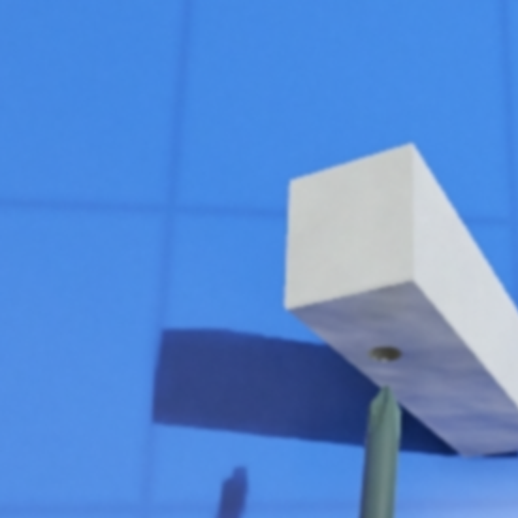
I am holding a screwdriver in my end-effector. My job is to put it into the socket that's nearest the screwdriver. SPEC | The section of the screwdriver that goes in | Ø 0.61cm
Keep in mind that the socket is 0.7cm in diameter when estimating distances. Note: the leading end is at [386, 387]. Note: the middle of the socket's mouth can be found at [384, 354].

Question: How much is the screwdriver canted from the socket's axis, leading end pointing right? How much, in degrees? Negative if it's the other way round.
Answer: 4
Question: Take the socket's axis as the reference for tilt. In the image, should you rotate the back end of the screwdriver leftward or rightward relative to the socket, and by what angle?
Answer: Rightward, 4°
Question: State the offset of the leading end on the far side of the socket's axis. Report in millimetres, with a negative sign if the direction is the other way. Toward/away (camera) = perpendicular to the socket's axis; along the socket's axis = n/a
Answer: -6
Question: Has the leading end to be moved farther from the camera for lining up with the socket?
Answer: yes
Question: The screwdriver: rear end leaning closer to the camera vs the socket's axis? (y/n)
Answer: yes
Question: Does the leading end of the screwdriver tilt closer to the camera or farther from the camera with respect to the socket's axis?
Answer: farther
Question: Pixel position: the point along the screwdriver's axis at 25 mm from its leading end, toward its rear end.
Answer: [377, 508]
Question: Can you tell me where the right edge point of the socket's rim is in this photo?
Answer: [402, 354]
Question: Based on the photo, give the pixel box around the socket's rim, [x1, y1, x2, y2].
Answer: [367, 346, 402, 361]
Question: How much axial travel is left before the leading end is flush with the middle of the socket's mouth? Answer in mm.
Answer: 10 mm
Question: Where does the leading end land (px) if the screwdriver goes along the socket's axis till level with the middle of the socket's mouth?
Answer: [386, 340]
